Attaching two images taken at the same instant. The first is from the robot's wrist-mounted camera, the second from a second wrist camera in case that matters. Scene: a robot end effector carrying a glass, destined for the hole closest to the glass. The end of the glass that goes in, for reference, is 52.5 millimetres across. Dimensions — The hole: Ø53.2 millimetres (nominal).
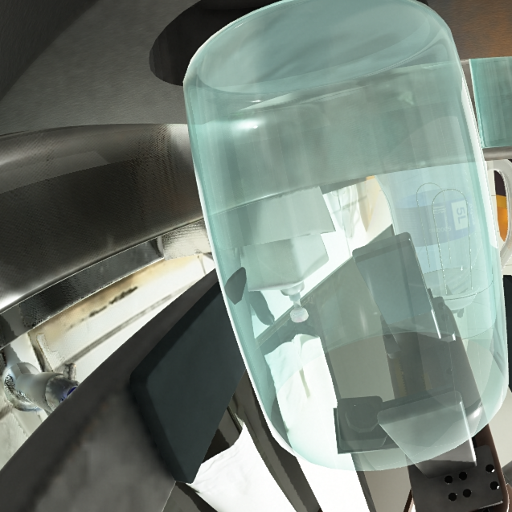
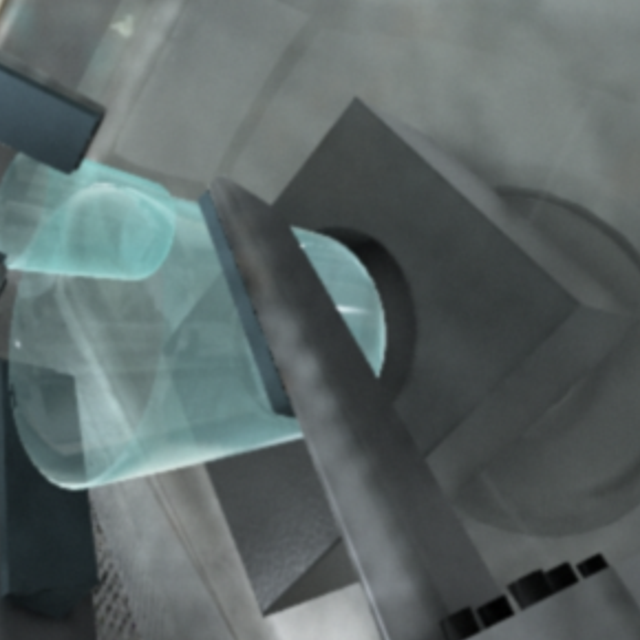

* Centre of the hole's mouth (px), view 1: [289, 40]
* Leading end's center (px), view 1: [315, 53]
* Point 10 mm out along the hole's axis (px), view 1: [298, 85]
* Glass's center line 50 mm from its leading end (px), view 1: [366, 295]
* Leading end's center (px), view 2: [308, 328]
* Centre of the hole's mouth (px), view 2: [329, 323]
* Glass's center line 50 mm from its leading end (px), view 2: [163, 325]
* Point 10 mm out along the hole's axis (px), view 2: [305, 320]
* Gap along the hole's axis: 3.9 mm
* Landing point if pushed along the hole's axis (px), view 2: [317, 329]
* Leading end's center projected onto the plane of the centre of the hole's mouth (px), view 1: [312, 36]

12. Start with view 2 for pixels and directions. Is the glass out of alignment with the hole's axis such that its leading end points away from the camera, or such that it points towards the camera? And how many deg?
Away, 1°

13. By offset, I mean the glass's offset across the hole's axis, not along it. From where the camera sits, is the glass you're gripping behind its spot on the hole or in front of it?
Behind

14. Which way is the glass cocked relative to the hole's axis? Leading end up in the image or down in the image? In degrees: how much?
Up, 3°

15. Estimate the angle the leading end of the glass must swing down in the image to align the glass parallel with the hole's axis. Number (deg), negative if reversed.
3
